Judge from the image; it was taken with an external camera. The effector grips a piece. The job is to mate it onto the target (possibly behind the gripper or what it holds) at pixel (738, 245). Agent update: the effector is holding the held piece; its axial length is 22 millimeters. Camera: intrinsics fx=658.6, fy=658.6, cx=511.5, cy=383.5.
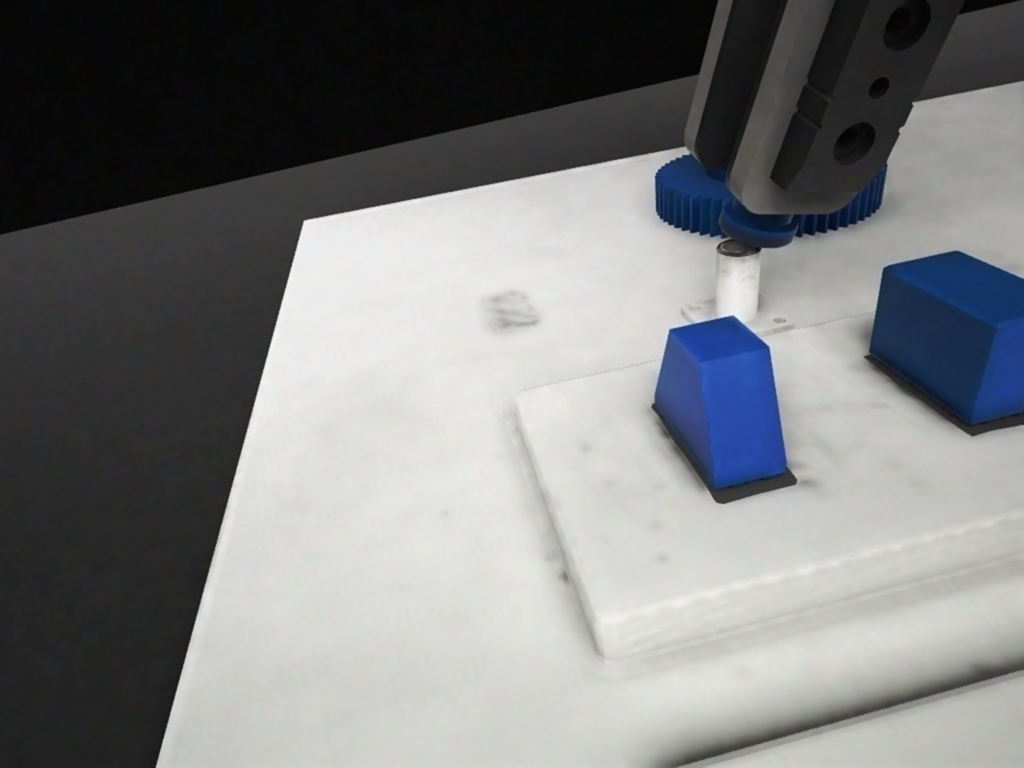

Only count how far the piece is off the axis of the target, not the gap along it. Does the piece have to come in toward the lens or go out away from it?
in
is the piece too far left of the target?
no
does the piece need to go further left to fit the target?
yes
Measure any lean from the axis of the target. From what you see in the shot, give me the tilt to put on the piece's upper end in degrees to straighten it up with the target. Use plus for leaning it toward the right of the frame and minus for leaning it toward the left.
-15°
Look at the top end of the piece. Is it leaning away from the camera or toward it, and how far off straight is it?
Toward the camera, 3 degrees
